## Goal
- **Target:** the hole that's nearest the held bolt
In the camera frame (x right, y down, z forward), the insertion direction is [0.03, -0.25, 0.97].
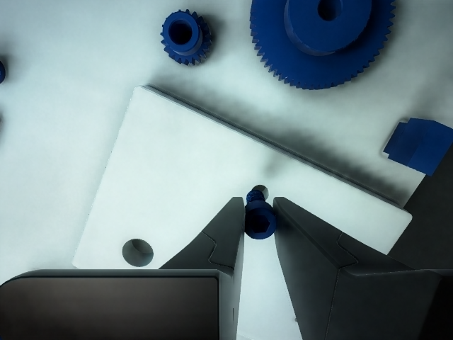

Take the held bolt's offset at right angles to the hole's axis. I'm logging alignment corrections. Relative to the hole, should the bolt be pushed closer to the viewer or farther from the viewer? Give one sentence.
It should be pushed farther from the viewer.
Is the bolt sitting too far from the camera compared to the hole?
No
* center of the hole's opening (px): [259, 193]
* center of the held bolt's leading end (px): [255, 197]
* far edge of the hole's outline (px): [261, 201]
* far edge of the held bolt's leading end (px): [257, 205]
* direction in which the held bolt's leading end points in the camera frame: [0.04, -0.24, 0.97]
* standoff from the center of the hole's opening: 12 mm
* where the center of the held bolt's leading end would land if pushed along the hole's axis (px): [253, 189]
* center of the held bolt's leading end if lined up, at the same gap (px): [262, 201]
